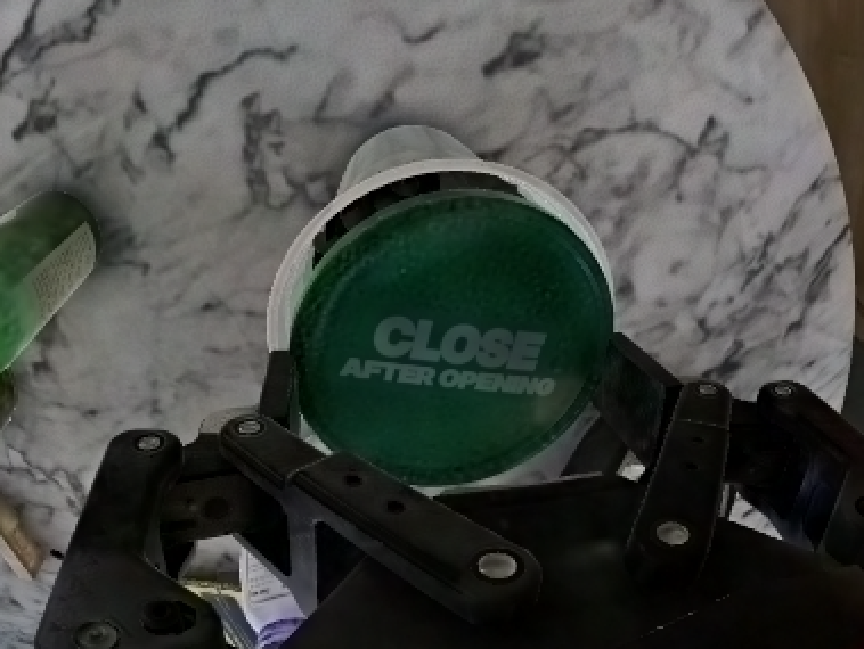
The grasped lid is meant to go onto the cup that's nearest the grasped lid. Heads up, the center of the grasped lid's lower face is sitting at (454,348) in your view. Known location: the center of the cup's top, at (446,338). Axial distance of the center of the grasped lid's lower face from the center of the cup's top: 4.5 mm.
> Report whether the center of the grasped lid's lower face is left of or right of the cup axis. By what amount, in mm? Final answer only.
1 mm right
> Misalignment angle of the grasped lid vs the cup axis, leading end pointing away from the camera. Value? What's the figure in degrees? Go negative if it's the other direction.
1
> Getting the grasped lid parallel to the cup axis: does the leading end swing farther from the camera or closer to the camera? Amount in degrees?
1° closer
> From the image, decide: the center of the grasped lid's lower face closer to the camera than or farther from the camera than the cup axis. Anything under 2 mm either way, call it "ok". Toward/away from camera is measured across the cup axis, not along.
ok
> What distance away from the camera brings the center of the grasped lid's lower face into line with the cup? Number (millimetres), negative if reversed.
-1
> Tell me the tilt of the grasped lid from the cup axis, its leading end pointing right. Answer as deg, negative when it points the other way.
-4
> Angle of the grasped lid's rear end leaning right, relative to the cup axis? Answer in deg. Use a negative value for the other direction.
4
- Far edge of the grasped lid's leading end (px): (481,465)
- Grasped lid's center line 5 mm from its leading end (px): (457,358)
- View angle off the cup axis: 32°
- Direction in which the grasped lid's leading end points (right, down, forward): [0.01, -0.32, 0.95]
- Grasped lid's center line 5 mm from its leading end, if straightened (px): (456,358)
